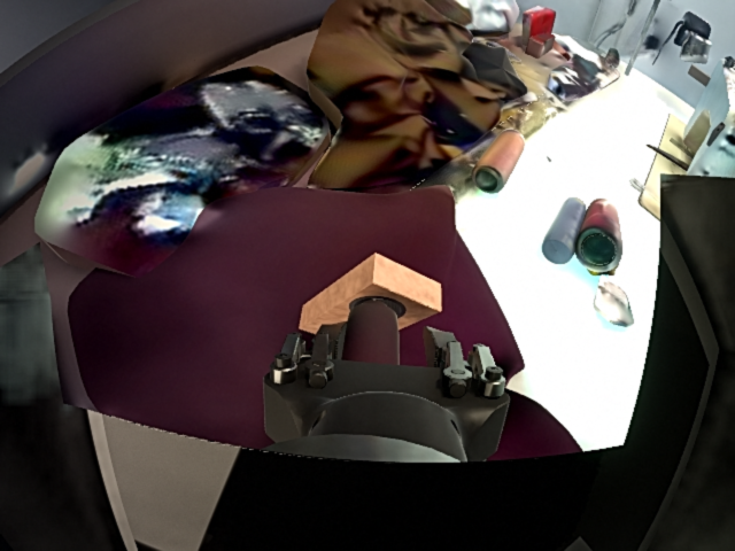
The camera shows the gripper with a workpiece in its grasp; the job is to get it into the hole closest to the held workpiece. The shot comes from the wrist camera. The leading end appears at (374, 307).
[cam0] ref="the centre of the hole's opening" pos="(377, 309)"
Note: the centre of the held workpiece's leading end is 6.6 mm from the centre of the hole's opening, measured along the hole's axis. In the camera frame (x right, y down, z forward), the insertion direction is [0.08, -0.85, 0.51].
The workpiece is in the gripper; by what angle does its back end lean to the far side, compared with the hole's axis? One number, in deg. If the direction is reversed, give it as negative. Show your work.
If it were straight, the workpiece would be seen about 64° from end-on
It's seen about 51° from end-on
Its back end leans 64 - 51 = 13° to the near side, so its leading end points to the far side
Answer: -13
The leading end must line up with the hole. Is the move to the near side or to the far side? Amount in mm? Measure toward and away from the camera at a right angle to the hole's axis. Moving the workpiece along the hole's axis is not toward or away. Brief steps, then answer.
Leading end at (374, 307), hole at (377, 309)
Gap along the axis ≈ 6.6 mm
Pushed straight in, it lands at (374, 298)
Its miss has a component of 10.1 px to the near side
Scale that way ≈ 0.64 px/mm
Offset = 10.1 / 0.64 = 15.8 mm
Answer: Far side, 15.8 mm
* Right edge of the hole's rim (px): (401, 311)
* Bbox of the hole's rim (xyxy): [353, 298, 401, 319]
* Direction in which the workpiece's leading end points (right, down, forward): [0.08, -0.72, 0.69]
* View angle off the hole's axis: 64 degrees
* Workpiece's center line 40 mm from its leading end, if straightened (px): (369, 364)
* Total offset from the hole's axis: 16.1 mm
